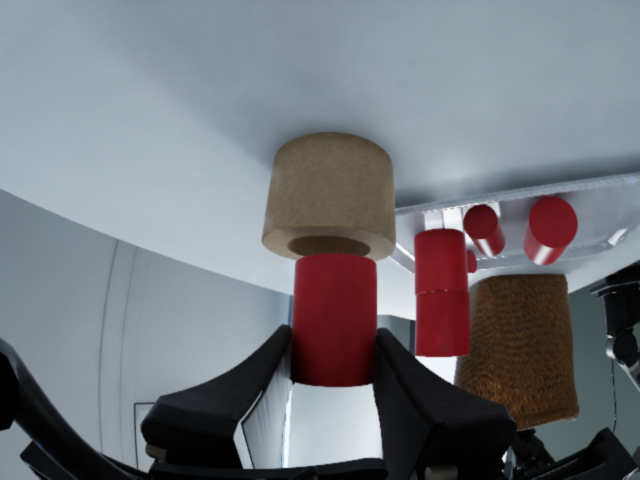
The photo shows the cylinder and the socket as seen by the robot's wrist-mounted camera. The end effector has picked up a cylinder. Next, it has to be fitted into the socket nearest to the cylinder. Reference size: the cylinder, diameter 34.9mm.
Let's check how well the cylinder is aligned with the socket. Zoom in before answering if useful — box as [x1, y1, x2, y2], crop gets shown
[210, 170, 460, 420]
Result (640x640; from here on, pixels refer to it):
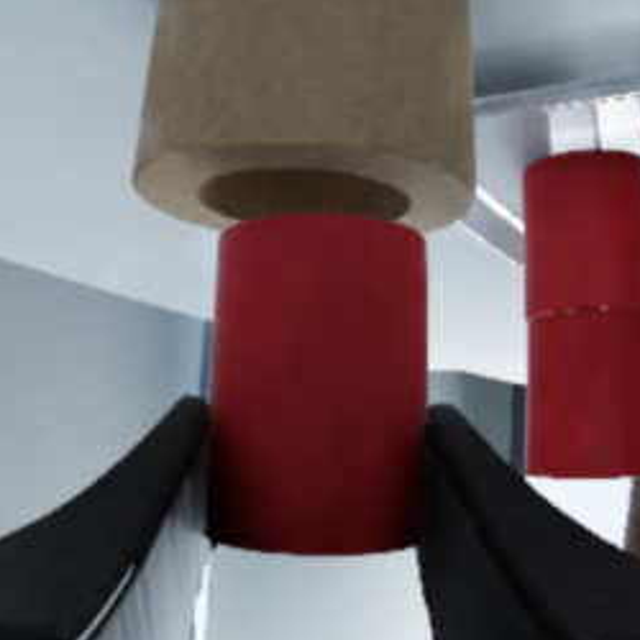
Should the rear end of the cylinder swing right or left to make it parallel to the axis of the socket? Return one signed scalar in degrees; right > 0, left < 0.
-2
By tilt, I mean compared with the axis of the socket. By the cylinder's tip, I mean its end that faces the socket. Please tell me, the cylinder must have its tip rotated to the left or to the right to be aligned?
To the right.
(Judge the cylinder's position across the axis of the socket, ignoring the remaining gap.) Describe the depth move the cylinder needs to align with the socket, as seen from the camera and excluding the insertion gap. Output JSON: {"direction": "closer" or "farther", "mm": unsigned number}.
{"direction": "farther", "mm": 13.0}
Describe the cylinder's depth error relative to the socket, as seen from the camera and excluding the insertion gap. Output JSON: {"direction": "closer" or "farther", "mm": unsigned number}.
{"direction": "closer", "mm": 13.0}
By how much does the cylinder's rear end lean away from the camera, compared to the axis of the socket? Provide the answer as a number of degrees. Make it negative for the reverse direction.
-1
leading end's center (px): (322, 242)
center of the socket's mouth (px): (303, 203)
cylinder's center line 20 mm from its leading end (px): (319, 361)
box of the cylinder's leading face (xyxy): [217, 212, 426, 265]
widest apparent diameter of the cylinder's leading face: 209 px
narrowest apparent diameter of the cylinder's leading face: 54 px
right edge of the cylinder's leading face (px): (425, 244)
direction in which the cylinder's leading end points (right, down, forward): [0.03, -0.94, 0.33]
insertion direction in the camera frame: [0.06, -0.95, 0.31]
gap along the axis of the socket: 10.4 mm
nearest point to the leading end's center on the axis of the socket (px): (300, 257)
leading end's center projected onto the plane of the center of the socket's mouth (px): (325, 183)
